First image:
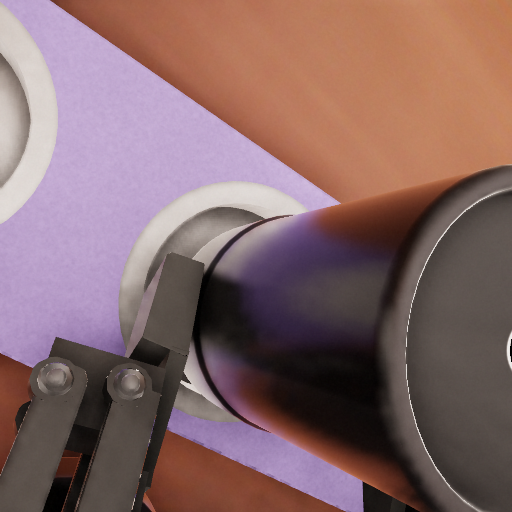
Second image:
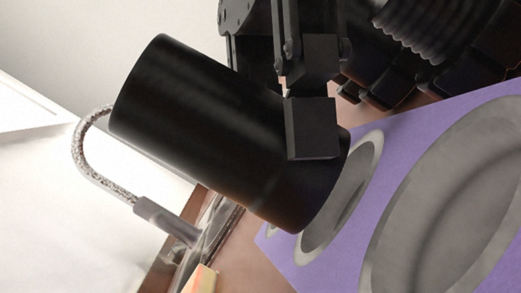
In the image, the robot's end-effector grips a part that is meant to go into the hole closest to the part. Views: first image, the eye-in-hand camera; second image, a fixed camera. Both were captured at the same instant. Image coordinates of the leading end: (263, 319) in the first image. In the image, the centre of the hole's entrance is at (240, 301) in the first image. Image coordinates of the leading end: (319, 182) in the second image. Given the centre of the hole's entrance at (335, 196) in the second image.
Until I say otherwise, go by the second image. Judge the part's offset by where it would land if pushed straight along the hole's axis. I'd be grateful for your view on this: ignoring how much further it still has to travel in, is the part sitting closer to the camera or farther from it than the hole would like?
farther

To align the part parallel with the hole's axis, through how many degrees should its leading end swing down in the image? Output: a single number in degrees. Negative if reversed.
+3

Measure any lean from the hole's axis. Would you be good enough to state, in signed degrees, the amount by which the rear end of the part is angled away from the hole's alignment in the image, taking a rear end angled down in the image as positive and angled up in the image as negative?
+3°

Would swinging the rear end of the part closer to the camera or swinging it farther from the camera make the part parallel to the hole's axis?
farther

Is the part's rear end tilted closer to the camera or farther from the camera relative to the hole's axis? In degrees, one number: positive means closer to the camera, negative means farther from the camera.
+2
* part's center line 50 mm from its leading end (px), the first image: (398, 334)
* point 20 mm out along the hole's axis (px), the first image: (275, 309)
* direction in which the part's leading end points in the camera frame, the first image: [-0.38, 0.06, 0.92]
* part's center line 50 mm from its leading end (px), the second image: (198, 116)
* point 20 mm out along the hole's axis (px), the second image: (288, 166)
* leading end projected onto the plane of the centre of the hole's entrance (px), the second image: (335, 191)
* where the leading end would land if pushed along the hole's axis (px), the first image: (252, 315)

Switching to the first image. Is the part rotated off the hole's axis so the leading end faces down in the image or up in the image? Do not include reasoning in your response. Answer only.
down
